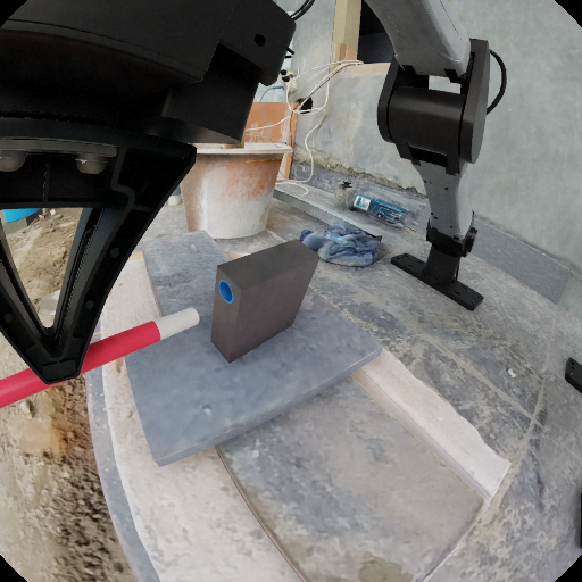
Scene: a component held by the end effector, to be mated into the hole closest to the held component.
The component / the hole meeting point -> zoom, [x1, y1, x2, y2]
[110, 240, 240, 370]
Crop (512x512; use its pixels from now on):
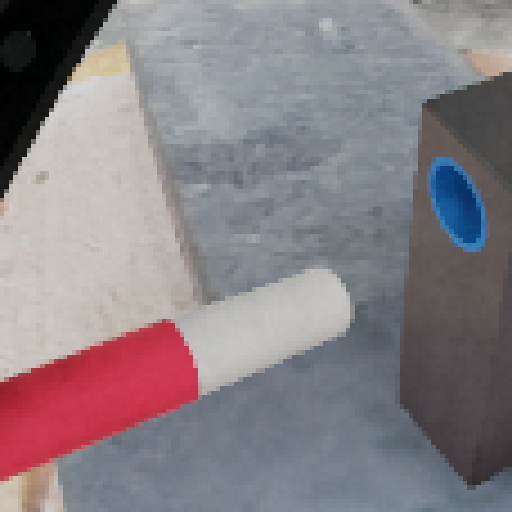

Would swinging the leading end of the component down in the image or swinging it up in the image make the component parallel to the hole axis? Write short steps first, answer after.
Leading end at x=336, y=298
30 mm back along its center line: x=97, y=392
If it were straight, that would be at x=97, y=410
The difference has a component of 16.8 px up in the image
At about 10.01 px/mm, that's 16.8 / 10.01 = 1.7 mm
Its tail end leans asin(1.7 / 30) = 3° that way, so its leading end points down in the image
So: Up

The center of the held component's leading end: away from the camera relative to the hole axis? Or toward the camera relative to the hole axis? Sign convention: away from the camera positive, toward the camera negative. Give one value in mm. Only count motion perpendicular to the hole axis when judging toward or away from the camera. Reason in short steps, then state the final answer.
Leading end at x=336, y=298, hole at x=456, y=204
Gap along the axis ≈ 17.0 mm
Pushed straight in, it lands at x=456, y=243
Its miss has a component of 15.3 px away from the camera
Scale that way ≈ 3.87 px/mm
Offset = 15.3 / 3.87 = 4.0 mm
So: 4.0

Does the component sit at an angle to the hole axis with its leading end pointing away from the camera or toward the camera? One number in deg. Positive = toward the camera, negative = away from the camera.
-8

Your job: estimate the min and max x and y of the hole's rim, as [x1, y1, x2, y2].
[432, 164, 481, 243]

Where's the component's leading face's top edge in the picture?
x=323, y=265

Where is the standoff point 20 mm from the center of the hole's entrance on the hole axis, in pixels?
x=308, y=269

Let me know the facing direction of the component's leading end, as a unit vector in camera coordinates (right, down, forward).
[0.61, -0.26, 0.75]

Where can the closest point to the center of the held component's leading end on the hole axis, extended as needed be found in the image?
x=332, y=258
